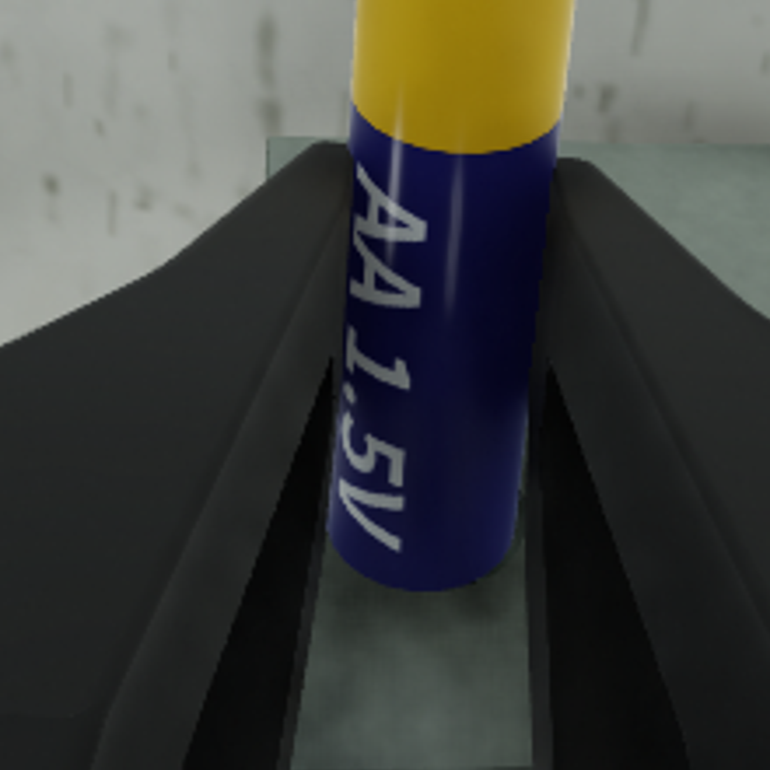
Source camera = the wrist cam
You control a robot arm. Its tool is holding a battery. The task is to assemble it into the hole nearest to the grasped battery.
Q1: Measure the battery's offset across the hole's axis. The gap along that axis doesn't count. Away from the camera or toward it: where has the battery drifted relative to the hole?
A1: Toward it

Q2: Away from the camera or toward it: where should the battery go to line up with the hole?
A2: Away from it

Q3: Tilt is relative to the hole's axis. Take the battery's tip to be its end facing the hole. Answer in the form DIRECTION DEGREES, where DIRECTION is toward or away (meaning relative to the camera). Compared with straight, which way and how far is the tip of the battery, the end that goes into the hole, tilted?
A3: toward 4
